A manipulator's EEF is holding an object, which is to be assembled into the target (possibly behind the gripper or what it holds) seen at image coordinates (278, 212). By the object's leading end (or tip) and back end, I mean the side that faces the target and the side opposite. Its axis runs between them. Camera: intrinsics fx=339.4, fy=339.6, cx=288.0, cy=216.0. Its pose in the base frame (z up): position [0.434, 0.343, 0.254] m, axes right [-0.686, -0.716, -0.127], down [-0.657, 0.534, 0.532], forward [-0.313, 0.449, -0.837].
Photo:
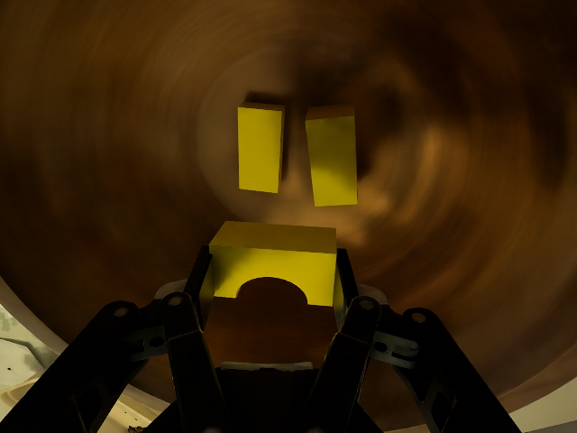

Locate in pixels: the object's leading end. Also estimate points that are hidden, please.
[279, 247]
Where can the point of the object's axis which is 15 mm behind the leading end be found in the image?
[275, 261]
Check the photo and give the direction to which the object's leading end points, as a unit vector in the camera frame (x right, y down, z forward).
[0.11, -0.38, 0.92]
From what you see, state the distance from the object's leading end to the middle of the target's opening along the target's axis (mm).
4
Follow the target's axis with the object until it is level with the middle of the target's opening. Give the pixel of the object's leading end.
[280, 243]
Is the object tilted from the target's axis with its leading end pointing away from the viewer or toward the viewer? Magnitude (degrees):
10° away
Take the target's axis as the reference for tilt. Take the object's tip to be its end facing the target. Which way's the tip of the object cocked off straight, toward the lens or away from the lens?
Away
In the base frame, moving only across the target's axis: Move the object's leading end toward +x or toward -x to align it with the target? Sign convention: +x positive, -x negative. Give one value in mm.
16
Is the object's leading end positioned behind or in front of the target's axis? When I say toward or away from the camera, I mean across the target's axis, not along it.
behind
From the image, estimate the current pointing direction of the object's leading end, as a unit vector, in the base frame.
[-0.11, 0.13, -0.99]
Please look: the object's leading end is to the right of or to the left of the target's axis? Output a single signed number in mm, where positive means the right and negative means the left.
5
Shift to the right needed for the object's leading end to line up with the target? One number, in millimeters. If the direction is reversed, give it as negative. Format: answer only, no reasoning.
-5
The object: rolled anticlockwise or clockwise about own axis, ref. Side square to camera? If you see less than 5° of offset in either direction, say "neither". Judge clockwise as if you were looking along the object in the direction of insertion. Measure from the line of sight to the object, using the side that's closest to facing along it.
anticlockwise
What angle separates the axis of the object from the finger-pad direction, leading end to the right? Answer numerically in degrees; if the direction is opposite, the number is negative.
7
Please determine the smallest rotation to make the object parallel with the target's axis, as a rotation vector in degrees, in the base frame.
[-7, -7, 0]
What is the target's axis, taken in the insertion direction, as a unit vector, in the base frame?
[0.00, 0.00, -1.00]
